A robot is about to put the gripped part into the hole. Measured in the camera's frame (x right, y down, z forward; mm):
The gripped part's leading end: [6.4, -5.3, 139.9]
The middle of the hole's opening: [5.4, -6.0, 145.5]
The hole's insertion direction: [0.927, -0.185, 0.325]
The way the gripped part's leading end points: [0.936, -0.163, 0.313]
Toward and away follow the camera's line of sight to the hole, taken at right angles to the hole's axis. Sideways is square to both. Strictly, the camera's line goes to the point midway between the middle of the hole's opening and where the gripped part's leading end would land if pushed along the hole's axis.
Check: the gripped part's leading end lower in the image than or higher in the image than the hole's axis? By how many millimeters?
Lower, 0.7 mm
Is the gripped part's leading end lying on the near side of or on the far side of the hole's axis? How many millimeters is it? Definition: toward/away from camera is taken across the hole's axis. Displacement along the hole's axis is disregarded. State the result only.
Near side, 5.6 mm
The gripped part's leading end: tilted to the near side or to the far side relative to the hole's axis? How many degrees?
Near side, 1°
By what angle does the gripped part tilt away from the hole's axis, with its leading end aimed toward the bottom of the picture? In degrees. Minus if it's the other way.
1
